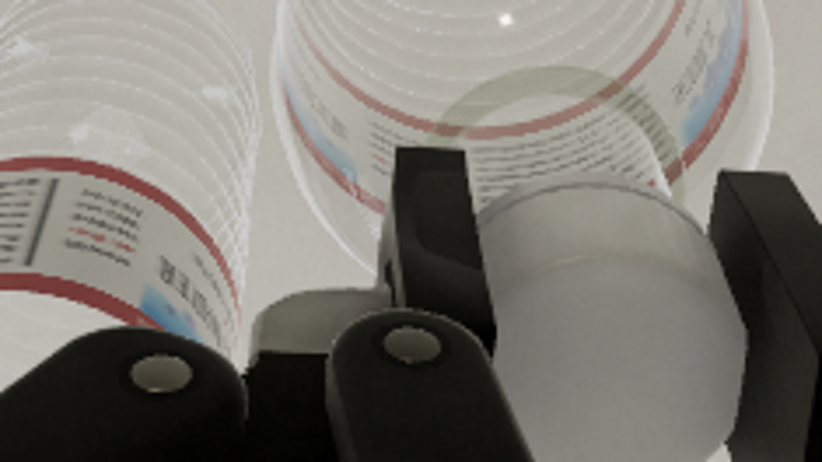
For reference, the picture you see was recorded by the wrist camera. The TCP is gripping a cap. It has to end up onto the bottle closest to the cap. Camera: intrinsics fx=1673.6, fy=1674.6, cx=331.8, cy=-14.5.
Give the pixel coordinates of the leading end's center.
[578, 300]
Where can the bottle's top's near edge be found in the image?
[517, 74]
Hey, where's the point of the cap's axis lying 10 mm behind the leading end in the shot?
[594, 356]
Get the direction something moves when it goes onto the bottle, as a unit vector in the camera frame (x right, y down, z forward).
[0.00, -0.36, 0.93]
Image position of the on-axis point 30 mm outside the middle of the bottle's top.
[590, 350]
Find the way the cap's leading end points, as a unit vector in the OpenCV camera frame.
[-0.01, -0.34, 0.94]
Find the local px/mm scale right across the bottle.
9.2
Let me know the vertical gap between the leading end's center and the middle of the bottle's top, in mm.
18.7
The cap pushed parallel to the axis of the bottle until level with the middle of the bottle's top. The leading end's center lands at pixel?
[554, 209]
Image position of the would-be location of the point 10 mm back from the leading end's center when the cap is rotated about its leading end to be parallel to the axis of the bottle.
[593, 357]
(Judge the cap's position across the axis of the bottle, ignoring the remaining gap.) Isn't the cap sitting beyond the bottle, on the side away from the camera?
Yes
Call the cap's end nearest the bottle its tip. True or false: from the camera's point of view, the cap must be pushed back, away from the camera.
False
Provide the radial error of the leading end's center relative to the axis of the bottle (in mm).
1.8
